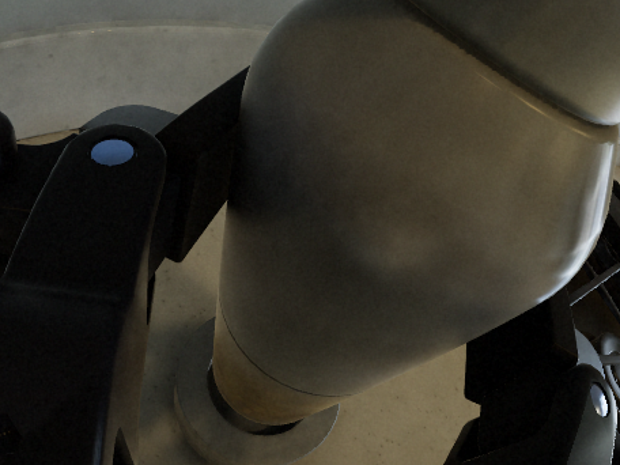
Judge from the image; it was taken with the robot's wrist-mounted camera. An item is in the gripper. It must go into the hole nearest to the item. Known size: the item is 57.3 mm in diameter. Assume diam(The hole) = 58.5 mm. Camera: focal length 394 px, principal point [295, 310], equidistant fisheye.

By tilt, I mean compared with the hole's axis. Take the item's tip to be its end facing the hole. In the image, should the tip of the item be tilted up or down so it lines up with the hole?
down

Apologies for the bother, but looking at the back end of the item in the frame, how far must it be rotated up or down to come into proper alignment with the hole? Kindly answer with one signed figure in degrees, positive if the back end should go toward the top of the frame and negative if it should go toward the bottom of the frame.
+10°

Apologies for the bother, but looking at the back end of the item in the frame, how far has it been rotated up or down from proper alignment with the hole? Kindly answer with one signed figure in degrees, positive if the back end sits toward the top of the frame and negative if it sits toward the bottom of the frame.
-10°

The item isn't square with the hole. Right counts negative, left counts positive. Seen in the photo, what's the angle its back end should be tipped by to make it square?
-5°

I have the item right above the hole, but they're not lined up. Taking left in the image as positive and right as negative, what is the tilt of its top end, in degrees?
5°
